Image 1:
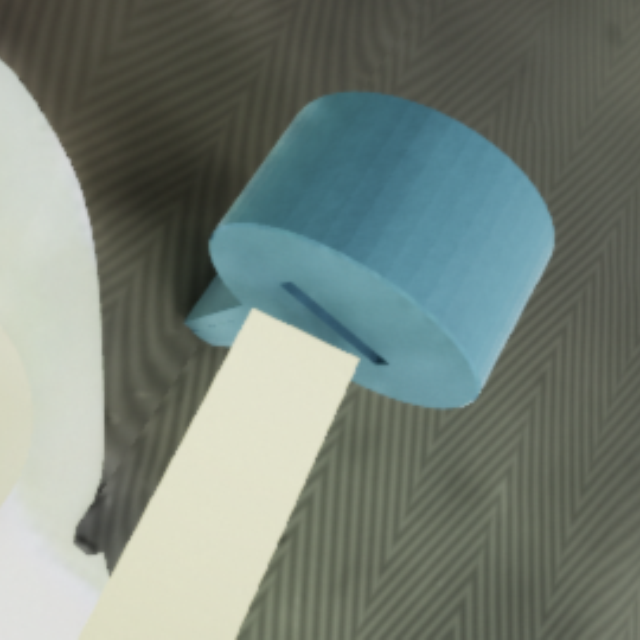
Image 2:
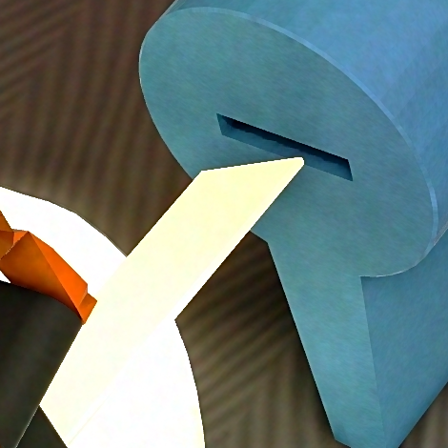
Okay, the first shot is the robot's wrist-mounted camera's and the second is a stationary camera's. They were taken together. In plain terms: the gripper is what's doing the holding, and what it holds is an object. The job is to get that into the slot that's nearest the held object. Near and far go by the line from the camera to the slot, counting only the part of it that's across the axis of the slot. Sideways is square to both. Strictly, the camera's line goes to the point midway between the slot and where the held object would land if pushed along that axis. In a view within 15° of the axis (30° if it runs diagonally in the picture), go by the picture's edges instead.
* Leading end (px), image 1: (305, 333)
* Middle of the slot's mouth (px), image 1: (334, 324)
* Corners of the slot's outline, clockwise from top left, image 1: (278, 284), (290, 281), (389, 364), (374, 364)
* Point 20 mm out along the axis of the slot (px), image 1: (285, 403)
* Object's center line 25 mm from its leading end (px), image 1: (253, 439)
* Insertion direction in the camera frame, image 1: [0.53, -0.79, 0.30]
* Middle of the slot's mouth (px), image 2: (284, 147)
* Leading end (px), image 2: (253, 166)
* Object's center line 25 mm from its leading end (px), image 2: (179, 252)
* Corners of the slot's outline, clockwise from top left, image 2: (216, 112), (348, 159), (353, 181), (221, 134)
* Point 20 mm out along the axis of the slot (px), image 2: (222, 221)
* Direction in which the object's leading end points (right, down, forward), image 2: [0.49, -0.59, 0.65]
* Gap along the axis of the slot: 5.1 mm
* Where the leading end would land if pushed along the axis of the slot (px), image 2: (268, 147)
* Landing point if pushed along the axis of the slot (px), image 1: (317, 314)

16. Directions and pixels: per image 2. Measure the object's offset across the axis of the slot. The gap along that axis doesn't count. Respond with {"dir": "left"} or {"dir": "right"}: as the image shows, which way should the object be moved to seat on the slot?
{"dir": "right"}

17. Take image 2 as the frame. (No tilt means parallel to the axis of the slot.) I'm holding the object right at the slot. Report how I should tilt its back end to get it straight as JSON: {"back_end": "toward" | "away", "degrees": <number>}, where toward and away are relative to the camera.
{"back_end": "away", "degrees": 7}

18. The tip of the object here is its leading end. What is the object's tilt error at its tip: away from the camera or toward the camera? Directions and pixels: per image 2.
The tip is off by 7° away from the camera.

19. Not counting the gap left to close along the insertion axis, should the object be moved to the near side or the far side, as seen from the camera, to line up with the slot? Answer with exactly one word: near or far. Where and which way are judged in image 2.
near

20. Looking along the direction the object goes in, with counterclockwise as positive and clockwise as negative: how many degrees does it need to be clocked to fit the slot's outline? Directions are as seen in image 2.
-26°

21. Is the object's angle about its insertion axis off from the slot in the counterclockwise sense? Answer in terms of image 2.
Yes.

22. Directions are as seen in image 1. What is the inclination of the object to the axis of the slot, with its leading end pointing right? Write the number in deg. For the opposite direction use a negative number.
-6
